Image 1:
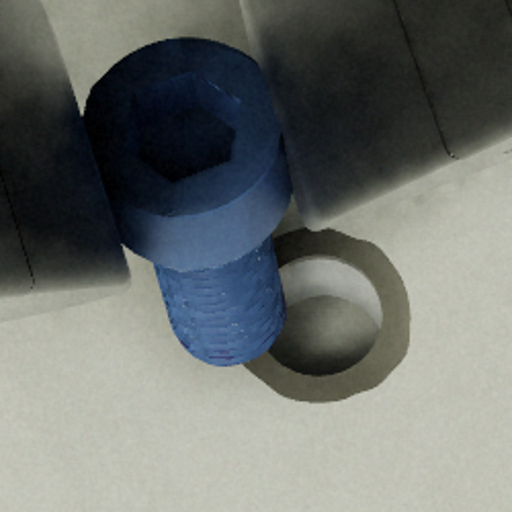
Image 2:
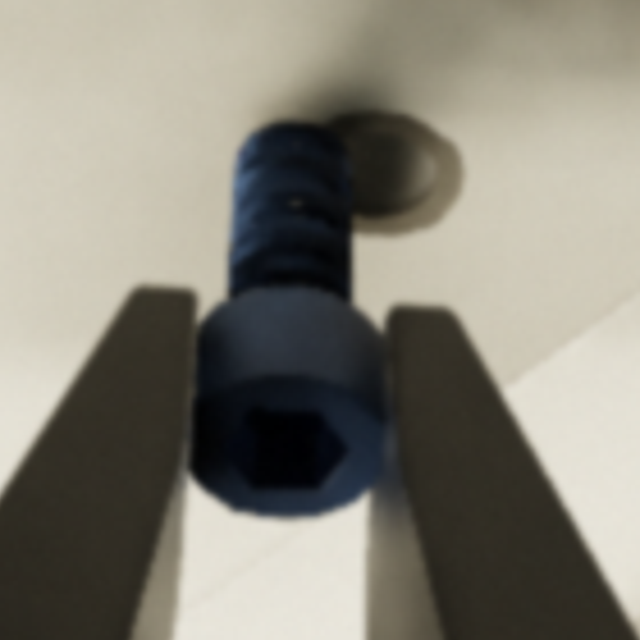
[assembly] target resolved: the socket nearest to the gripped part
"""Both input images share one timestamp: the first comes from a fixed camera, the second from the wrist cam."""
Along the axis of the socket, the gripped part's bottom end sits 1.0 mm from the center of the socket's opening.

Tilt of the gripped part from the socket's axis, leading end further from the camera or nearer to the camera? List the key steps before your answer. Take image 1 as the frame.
Leading end at (227, 312)
20 mm back along its center line: (196, 184)
If it were straight, that would be at (208, 223)
The difference has a component of 42.2 px further from the camera
At about 14.8 px/mm, that's 42.2 / 14.8 = 2.9 mm
Its tail end leans asin(2.9 / 20) = 8° that way, so its leading end points nearer to the camera
Answer: Nearer
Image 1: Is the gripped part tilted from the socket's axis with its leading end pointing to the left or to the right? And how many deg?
1° right
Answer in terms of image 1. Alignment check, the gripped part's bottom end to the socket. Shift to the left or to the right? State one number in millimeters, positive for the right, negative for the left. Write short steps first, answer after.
Leading end at (227, 312), socket at (319, 315)
Gap along the axis ≈ 1.0 mm
Pushed straight in, it lands at (228, 316)
Its miss has a component of 89.0 px to the left
Scale that way ≈ 14.34 px/mm
Offset = 89.0 / 14.34 = 6.2 mm
Answer: 6.2
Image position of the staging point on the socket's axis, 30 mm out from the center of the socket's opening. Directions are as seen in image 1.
(301, 177)
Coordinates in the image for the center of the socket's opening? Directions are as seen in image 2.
(375, 176)
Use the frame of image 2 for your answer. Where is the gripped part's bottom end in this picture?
(293, 161)
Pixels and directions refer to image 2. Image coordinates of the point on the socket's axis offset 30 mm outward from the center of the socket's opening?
(374, 527)
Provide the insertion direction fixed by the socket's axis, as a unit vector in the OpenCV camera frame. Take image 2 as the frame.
[0.03, -0.76, 0.65]
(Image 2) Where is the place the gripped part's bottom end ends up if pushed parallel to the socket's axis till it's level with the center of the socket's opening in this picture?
(293, 151)
